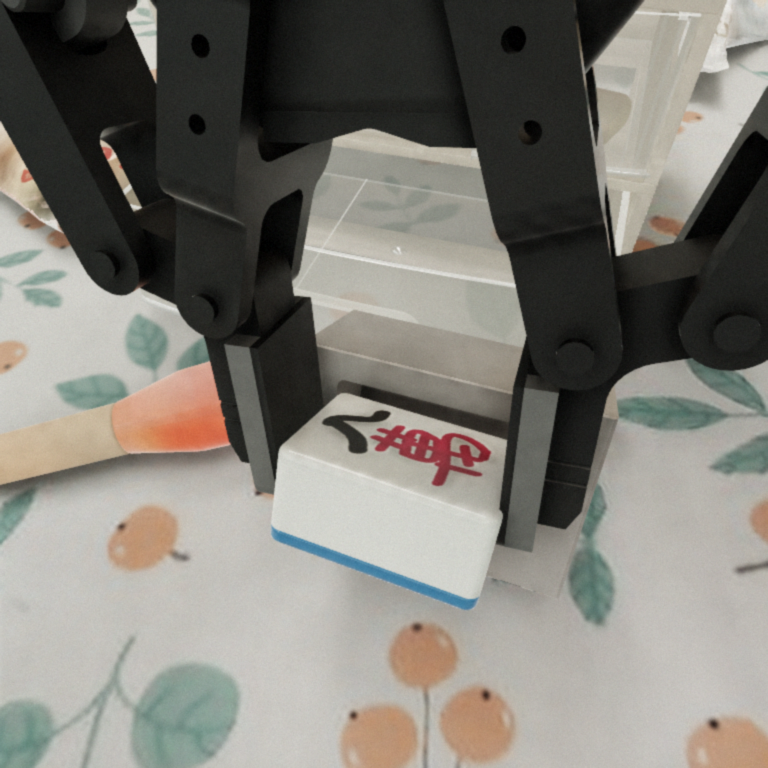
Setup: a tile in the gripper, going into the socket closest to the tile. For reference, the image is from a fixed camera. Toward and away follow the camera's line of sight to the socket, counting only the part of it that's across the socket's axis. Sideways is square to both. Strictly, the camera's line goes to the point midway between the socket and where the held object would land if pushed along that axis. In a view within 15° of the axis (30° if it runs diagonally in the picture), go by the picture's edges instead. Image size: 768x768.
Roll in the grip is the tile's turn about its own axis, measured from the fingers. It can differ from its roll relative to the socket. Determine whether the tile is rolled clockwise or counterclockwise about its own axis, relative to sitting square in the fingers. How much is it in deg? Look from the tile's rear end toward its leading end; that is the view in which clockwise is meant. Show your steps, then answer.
Across its leading end, its midline runs from (335, 429) to (508, 482)
Square in the fingers, that would run from (335, 439) to (510, 471)
So it's rolled about 7° clockwise
Answer: clockwise, 7°

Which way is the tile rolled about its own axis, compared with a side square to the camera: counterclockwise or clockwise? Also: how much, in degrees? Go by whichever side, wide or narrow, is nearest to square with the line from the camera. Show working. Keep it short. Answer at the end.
Across its leading end, its midline runs from (335, 429) to (508, 482)
Square to the camera, that would run from (342, 408) to (498, 502)
So it's rolled about 16° counterclockwise
Answer: counterclockwise, 16°

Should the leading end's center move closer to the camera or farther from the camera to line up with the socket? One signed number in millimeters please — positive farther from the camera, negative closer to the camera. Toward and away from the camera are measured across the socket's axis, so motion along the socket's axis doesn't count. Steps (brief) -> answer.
Leading end at (418, 454), socket at (419, 444)
Gap along the axis ≈ 2.0 mm
Pushed straight in, it lands at (421, 450)
Its miss has a component of 4.6 px farther from the camera
Scale that way ≈ 3.64 px/mm
Offset = 4.6 / 3.64 = 1.3 mm
Answer: -1.3

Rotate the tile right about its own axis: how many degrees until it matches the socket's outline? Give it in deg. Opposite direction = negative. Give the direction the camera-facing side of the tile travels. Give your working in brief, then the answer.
Across its leading end, its midline runs from (335, 429) to (508, 482)
Matched to the socket, that would run from (335, 431) to (508, 480)
So it's rolled about 1° right
Answer: -1

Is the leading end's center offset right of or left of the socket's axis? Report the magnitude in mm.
right, 1.0 mm

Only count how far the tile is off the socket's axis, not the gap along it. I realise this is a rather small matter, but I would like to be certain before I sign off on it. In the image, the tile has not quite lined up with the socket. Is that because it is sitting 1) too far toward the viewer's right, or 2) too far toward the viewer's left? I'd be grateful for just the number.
1

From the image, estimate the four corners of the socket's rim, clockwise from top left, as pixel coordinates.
(338, 378), (524, 426), (502, 511), (329, 460)

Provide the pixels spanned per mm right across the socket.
4.3

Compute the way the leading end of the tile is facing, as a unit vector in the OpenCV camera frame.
[0.31, -0.33, 0.89]

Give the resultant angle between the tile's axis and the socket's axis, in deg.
1°
